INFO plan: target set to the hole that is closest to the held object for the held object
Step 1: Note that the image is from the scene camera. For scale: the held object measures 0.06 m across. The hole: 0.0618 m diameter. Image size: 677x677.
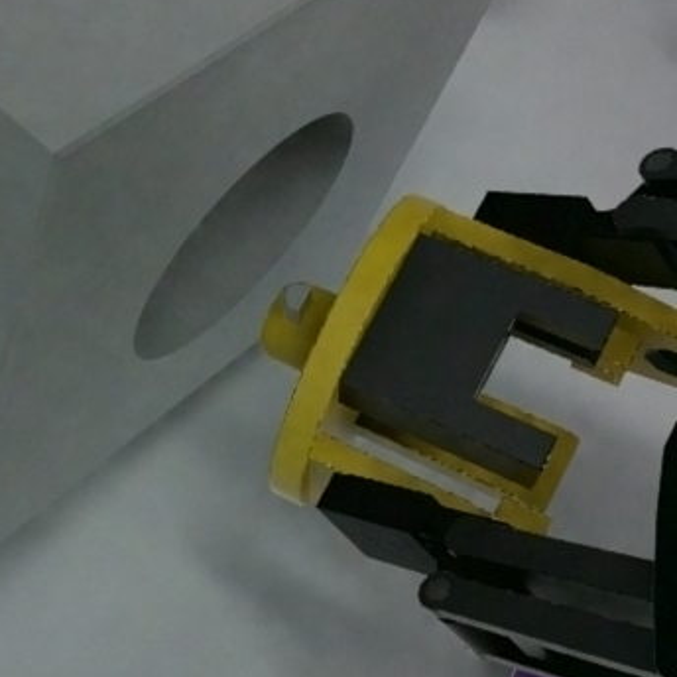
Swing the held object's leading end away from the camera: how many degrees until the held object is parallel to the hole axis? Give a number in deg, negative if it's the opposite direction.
+1
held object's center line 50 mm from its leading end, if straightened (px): [489, 496]
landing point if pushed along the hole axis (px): [208, 258]
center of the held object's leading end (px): [274, 314]
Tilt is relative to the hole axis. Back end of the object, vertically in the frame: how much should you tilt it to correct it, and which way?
16°, down
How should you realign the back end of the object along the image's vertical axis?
Tilt it down
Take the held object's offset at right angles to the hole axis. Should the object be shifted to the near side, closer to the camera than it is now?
No
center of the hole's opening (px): [244, 241]
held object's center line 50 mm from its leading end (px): [537, 429]
